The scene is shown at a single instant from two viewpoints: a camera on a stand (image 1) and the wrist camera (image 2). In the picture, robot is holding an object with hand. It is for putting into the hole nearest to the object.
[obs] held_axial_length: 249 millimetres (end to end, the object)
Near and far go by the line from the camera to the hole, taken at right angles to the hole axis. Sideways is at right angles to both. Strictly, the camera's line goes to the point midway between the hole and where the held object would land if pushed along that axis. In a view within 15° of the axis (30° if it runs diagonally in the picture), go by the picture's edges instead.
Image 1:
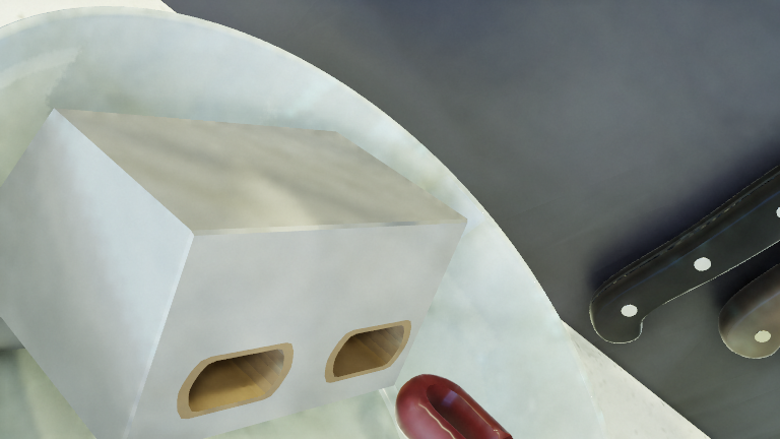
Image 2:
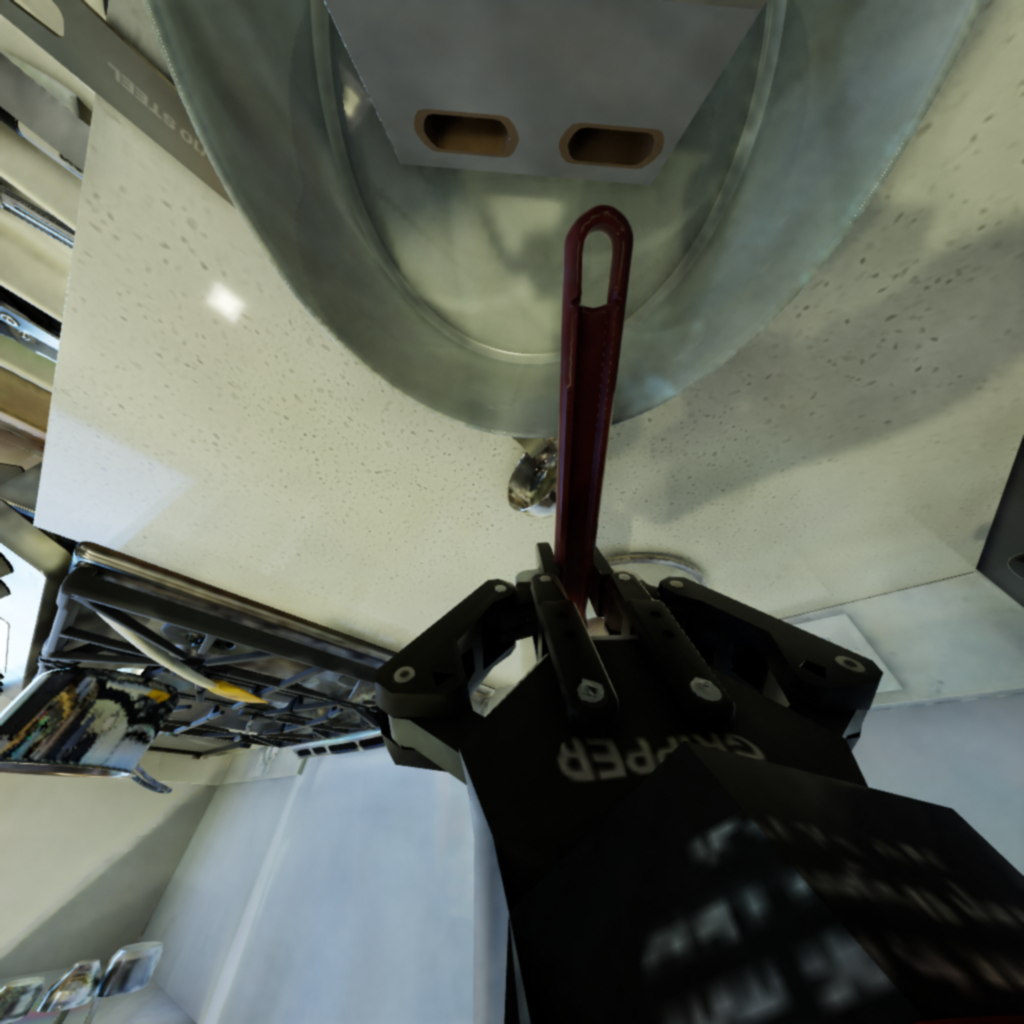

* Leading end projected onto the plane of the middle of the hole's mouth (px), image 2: (608, 147)
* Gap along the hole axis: 12.4 mm
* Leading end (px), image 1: (406, 383)
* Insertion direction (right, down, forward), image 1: [-0.68, -0.49, 0.54]
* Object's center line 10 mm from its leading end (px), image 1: (438, 415)
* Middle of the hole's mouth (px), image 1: (369, 350)
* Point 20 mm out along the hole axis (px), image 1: (432, 404)
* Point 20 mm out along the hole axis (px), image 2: (598, 238)
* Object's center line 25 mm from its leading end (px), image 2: (593, 310)

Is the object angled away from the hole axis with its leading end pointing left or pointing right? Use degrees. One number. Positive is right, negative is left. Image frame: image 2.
-4

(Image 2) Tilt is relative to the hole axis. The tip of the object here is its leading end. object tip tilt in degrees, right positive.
-4
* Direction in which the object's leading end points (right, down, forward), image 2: [-0.03, -0.89, -0.46]
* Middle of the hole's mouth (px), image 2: (610, 147)

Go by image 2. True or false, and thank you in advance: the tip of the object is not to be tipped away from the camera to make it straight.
False
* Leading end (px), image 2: (601, 205)
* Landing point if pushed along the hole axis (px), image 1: (368, 351)
